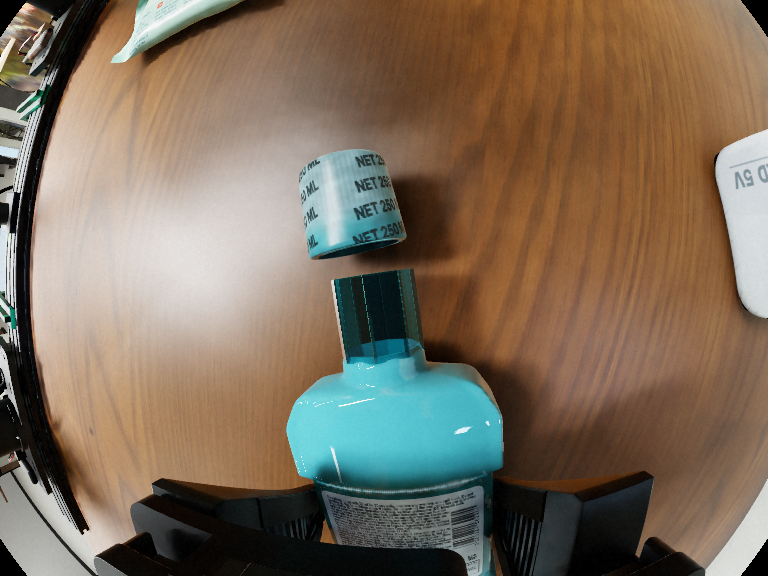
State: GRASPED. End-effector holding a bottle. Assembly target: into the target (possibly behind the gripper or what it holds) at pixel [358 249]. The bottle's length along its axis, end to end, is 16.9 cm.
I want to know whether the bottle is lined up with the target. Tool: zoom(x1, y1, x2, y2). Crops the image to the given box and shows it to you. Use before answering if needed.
zoom(150, 170, 500, 520)
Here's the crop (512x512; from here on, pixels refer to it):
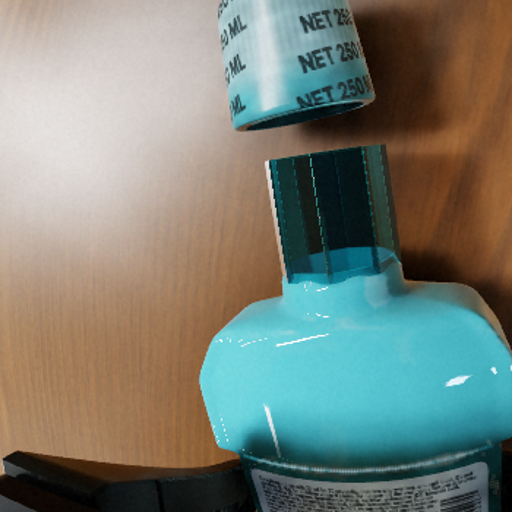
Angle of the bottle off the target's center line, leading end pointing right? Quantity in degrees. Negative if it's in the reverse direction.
4
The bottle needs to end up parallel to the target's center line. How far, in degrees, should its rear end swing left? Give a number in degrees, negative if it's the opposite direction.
-4
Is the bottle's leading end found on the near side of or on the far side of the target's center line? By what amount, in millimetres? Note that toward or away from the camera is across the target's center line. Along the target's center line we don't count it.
Can't tell exactly from this view: somewhere between 5.0 mm to the near side and 10.0 mm to the far side. A closer look or another angle would help.
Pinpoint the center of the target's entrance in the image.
[304, 116]
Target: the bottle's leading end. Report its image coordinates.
[323, 152]
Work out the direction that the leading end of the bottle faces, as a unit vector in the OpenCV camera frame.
[-0.15, -0.99, -0.03]
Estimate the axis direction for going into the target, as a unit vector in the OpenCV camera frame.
[-0.21, -0.98, -0.04]
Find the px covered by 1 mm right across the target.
4.4
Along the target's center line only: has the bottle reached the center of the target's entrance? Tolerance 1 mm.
no
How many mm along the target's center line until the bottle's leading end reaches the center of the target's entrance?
9.0 mm
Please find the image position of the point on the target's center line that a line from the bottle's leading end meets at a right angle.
[313, 155]
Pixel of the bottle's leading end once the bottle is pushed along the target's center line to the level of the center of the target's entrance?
[314, 112]
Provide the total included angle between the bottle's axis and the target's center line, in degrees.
4
